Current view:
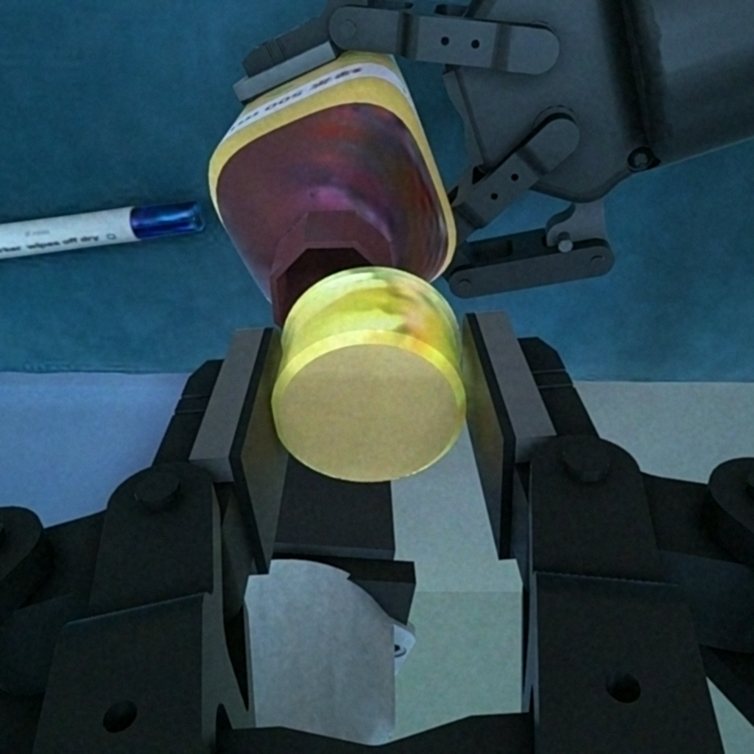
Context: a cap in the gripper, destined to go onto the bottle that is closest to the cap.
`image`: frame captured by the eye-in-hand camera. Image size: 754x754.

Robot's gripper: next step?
Move the cap 8 mm left. Then guide it straight on.

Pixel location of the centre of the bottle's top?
(332, 299)

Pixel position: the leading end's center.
(371, 346)

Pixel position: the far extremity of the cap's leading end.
(369, 417)

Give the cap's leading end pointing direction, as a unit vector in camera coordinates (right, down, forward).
[-0.01, -0.55, 0.84]

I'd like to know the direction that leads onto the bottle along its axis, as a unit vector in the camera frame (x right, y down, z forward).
[-0.03, -0.53, 0.85]

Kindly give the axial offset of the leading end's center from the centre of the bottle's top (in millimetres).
19 mm

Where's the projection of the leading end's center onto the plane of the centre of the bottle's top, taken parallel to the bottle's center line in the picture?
(369, 301)

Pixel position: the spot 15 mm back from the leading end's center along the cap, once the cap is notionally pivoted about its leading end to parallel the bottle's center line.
(373, 389)
